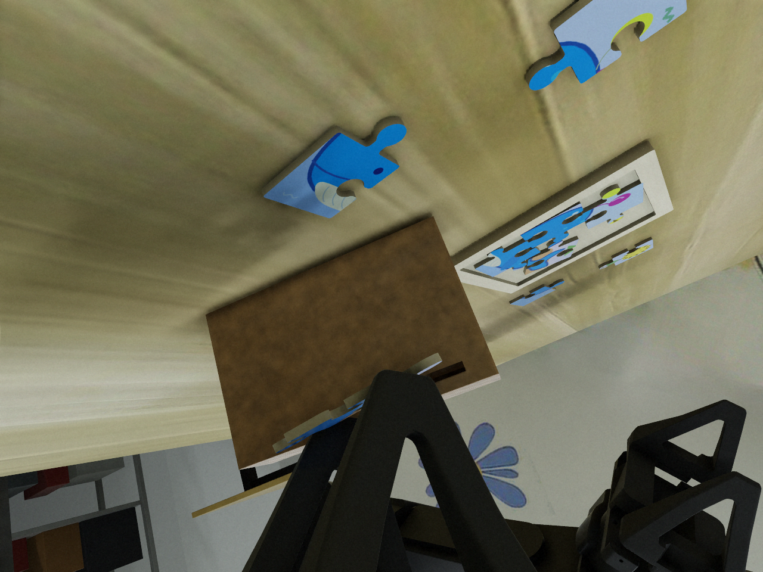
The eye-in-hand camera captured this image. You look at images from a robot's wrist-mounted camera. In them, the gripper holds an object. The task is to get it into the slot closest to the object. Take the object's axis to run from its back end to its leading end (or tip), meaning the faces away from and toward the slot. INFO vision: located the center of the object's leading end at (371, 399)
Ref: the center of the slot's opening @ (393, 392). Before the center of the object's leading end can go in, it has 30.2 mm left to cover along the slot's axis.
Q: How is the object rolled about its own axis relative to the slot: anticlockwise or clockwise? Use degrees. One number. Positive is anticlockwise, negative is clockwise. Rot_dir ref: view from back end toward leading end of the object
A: 8
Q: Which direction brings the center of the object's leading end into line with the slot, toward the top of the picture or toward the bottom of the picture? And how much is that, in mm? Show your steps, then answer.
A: Leading end at (371, 399), slot at (393, 392)
Gap along the axis ≈ 30.2 mm
Pushed straight in, it lands at (394, 402)
Its miss has a component of 9.9 px toward the bottom of the picture
Scale that way ≈ 2.85 px/mm
Offset = 9.9 / 2.85 = 3.5 mm
Answer: Up, 3.5 mm
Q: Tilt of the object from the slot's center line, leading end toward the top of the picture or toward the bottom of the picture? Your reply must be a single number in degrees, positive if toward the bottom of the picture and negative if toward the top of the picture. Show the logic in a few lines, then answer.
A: Leading end at (371, 399)
30 mm back along its center line: (335, 410)
If it were straight, that would be at (336, 395)
The difference has a component of 14.2 px toward the bottom of the picture
At about 4.27 px/mm, that's 14.2 / 4.27 = 3.3 mm
Its back end leans asin(3.3 / 30) = 6° that way, so its leading end points toward the top of the picture
Answer: -6
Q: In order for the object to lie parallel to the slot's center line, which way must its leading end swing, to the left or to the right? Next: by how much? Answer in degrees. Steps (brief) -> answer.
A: Leading end at (371, 399)
30 mm back along its center line: (335, 410)
If it were straight, that would be at (336, 395)
The difference has a component of 0.9 px to the left
At about 3.91 px/mm, that's 0.9 / 3.91 = 0.2 mm
Its back end leans asin(0.2 / 30) = 0° that way
Answer: 0 degrees
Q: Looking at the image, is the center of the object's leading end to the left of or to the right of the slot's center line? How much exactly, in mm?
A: Right, 0.5 mm
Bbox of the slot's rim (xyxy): [325, 360, 465, 422]
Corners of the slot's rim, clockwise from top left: (325, 412), (462, 360), (465, 370), (327, 422)
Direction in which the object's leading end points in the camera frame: [0.27, 0.14, 0.95]
